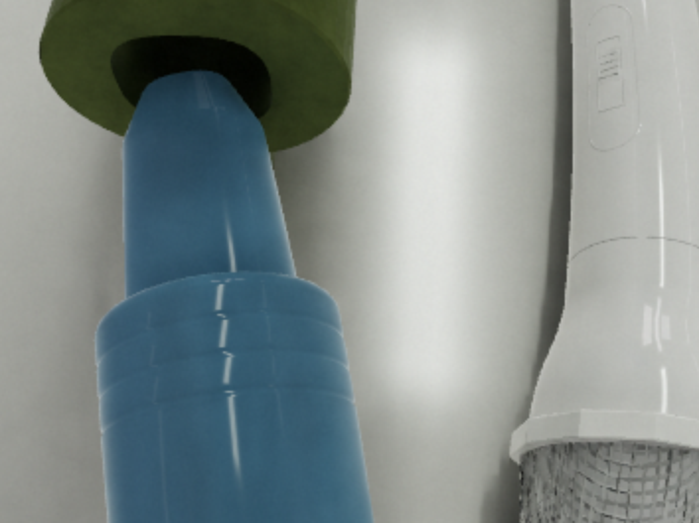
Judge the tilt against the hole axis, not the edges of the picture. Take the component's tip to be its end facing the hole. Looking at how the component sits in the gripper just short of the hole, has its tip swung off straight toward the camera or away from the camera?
Its tip has swung 6° away from the camera.

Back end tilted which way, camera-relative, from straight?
Toward the camera.

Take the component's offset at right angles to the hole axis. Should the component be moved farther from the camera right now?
No

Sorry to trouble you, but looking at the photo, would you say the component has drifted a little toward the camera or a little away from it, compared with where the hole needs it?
away

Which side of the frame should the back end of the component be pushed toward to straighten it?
Left
